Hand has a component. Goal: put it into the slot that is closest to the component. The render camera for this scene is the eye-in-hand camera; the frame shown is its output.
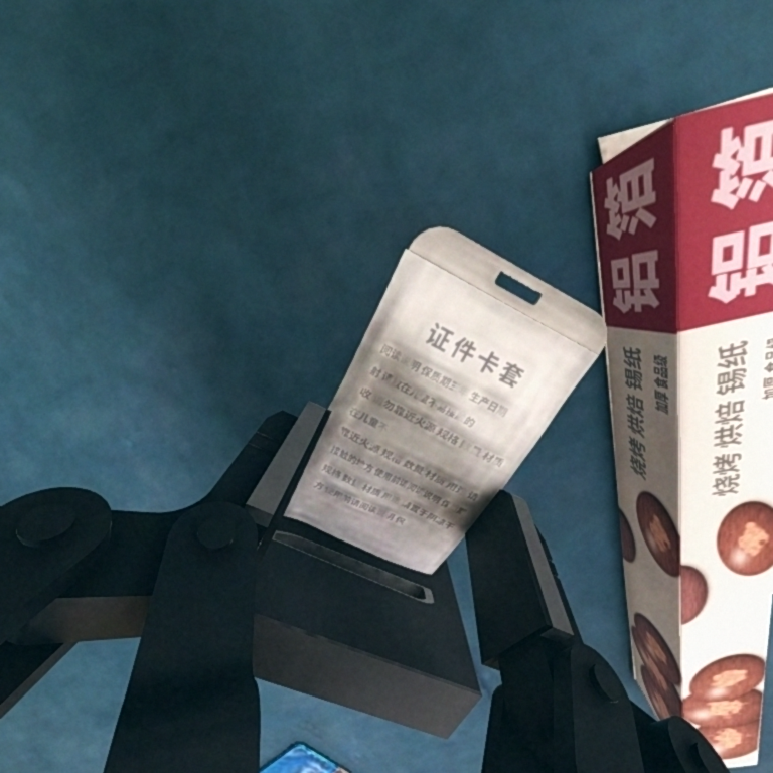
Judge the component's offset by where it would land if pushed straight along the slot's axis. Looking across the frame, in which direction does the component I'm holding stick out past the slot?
To the left.
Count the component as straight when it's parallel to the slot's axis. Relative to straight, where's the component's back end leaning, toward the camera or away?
It's leaning toward the camera.
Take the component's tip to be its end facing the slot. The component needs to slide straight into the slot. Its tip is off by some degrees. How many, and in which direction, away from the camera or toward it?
5 degrees, away from the camera.
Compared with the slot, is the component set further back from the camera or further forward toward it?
Further forward
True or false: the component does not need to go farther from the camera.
False
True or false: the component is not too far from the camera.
True
